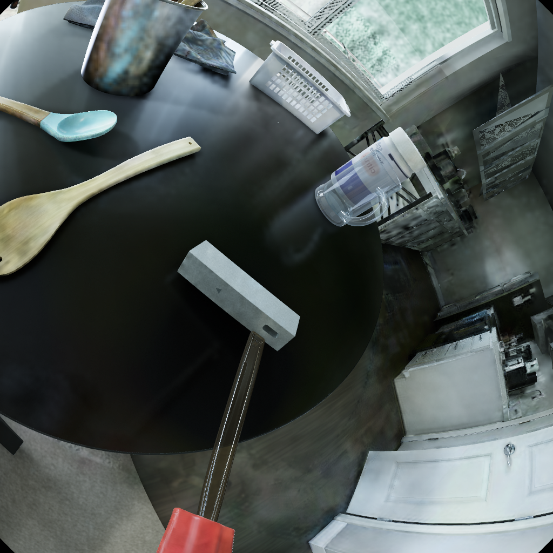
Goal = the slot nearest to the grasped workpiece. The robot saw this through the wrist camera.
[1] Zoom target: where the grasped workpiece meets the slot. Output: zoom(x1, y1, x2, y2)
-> zoom(210, 290, 310, 390)
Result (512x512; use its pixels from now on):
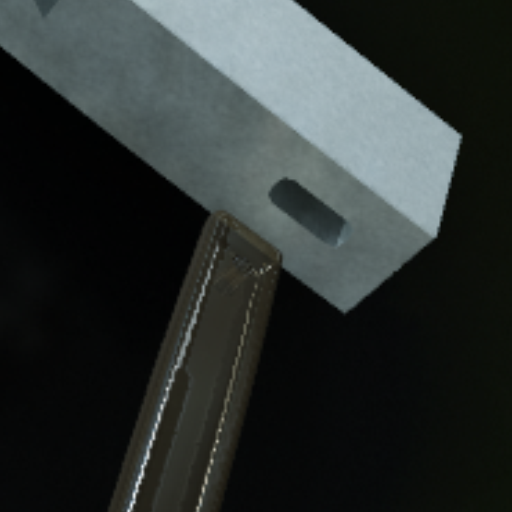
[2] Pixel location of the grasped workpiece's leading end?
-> (244, 235)
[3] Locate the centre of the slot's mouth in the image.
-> (310, 212)
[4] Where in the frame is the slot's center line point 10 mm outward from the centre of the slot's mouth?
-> (297, 245)
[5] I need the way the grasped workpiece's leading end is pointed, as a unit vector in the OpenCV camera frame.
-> [0.09, -0.34, 0.94]
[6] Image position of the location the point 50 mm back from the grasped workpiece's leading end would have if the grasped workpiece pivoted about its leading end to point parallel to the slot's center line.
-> (160, 421)
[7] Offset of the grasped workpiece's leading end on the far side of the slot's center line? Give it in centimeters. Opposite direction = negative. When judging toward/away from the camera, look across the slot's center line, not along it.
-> 1.0
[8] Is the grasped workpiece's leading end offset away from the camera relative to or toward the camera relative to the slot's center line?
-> away
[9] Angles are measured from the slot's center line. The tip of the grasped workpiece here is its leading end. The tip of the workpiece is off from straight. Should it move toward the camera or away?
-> toward
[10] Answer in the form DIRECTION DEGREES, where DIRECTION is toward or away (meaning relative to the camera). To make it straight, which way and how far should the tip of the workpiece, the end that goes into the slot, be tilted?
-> toward 6.3
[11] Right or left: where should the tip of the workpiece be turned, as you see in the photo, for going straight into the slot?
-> right
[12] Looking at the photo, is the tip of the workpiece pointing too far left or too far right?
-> It's pointing too far left.
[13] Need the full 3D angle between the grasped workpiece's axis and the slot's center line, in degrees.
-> 8.0°
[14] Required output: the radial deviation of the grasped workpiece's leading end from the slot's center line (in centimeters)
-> 1.3 cm
